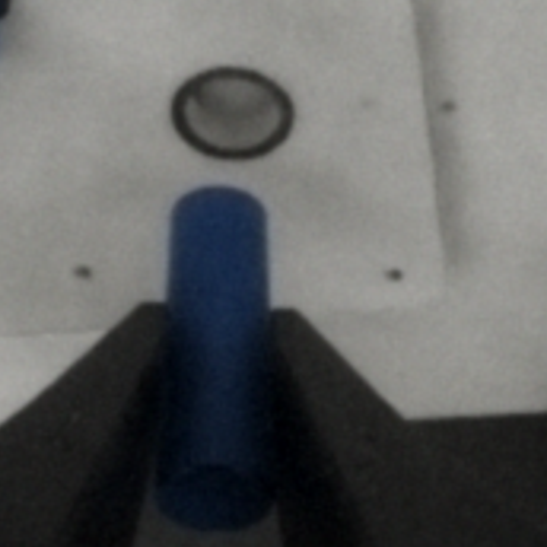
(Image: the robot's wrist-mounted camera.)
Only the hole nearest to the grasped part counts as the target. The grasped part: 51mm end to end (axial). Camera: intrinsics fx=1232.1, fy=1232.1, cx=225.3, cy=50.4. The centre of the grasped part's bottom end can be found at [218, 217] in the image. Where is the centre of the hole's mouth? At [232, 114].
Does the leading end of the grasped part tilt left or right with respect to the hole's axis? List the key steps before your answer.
Leading end at [218, 217]
50 mm back along its center line: [211, 495]
If it were straight, that would be at [191, 491]
The difference has a component of 20.5 px right
At about 7.58 px/mm, that's 20.5 / 7.58 = 2.7 mm
Its back end leans asin(2.7 / 50) = 3° that way, so its leading end points left
Final answer: left
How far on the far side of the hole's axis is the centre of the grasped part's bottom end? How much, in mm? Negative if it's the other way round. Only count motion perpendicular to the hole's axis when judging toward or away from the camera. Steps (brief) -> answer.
Leading end at [218, 217], hole at [232, 114]
Gap along the axis ≈ 22.1 mm
Pushed straight in, it lands at [228, 128]
Its miss has a component of 13.7 px farther from the camera
Scale that way ≈ 4.24 px/mm
Offset = 13.7 / 4.24 = 3.2 mm
Final answer: 3.2
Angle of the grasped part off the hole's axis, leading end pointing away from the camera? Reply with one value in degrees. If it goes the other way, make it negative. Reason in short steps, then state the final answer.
If it were straight, the grasped part would be seen about 46° from end-on
It's seen about 47° from end-on
Its back end leans 47 - 46 = 1° farther from the camera, so its leading end points closer to the camera
Final answer: -1
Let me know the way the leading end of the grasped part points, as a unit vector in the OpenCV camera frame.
[0.02, -0.63, 0.78]
